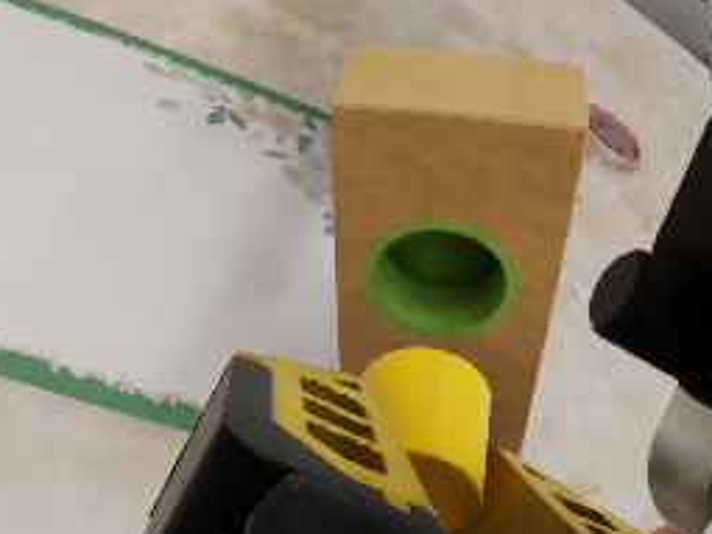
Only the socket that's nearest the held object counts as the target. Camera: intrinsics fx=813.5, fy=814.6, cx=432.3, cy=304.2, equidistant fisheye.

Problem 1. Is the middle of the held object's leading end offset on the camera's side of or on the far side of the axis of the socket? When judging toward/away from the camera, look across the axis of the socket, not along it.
camera's side
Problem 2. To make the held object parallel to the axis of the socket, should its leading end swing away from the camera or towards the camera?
towards
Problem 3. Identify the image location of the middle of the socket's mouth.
[439, 282]
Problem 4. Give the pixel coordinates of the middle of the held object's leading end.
[424, 395]
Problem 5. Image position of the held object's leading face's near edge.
[431, 348]
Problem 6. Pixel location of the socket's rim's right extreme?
[506, 292]
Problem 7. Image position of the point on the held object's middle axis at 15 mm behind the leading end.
[416, 454]
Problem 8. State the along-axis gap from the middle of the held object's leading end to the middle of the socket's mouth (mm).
36 mm
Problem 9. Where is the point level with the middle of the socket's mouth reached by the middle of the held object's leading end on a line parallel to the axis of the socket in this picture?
[441, 273]
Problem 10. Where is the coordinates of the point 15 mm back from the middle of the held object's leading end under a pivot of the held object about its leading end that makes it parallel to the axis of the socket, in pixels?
[416, 457]
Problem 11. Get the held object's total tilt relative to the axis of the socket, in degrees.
4°
